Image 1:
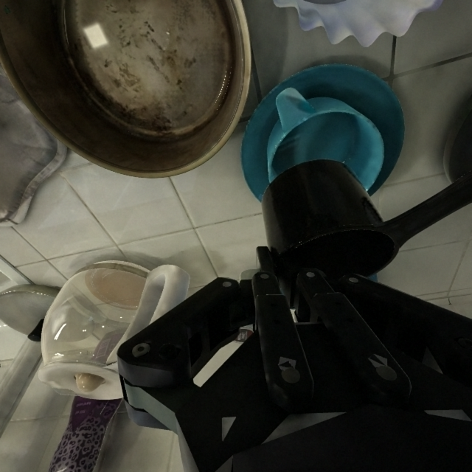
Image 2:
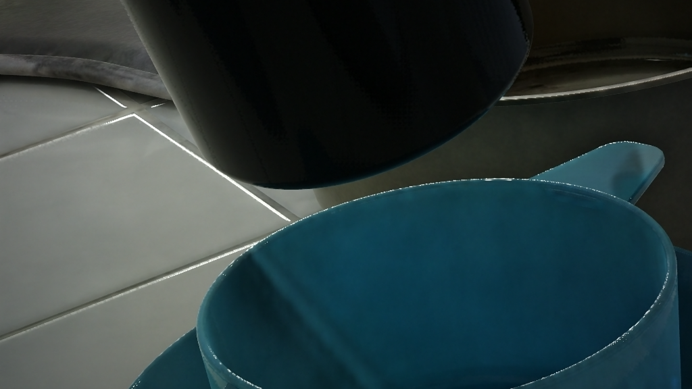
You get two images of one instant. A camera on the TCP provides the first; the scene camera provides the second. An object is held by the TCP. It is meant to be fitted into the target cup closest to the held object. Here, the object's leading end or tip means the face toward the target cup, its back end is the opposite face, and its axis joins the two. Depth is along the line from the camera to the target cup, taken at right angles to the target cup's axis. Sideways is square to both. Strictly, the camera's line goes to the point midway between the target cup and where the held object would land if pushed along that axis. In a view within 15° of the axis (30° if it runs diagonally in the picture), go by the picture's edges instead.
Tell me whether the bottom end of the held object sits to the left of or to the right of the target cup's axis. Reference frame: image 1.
Left

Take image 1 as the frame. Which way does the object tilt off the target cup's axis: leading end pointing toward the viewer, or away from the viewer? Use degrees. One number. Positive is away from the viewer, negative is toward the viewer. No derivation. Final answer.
-14

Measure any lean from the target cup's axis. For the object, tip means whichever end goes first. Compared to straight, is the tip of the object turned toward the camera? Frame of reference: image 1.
Yes

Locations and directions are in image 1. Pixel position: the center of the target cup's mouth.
(324, 169)

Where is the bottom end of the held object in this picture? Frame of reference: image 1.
(307, 195)

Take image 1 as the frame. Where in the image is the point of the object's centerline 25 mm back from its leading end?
(316, 221)

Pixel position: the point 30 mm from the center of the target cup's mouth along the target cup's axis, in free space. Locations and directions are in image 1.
(334, 188)

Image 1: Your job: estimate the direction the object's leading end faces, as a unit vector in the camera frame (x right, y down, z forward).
[-0.10, -0.80, 0.59]

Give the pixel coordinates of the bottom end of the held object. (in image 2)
(366, 85)

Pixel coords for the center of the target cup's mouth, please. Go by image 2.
(434, 285)

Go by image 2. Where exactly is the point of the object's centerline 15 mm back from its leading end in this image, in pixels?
(341, 23)

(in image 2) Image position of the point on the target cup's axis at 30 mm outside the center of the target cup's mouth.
(412, 147)

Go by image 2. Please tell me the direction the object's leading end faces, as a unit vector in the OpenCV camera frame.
[0.34, 0.77, 0.54]

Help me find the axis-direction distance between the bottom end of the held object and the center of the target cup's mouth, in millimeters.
36

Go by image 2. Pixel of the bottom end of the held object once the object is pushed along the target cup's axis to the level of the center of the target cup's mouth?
(393, 245)

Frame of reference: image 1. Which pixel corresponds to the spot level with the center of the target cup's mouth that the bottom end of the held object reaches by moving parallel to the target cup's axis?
(299, 172)

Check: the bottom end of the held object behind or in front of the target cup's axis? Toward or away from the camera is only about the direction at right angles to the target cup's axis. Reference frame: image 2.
Behind

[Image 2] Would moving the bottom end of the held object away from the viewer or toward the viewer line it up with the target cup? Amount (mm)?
20 mm toward

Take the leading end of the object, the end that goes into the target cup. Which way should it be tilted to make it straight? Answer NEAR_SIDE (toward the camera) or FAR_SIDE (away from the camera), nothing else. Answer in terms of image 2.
NEAR_SIDE
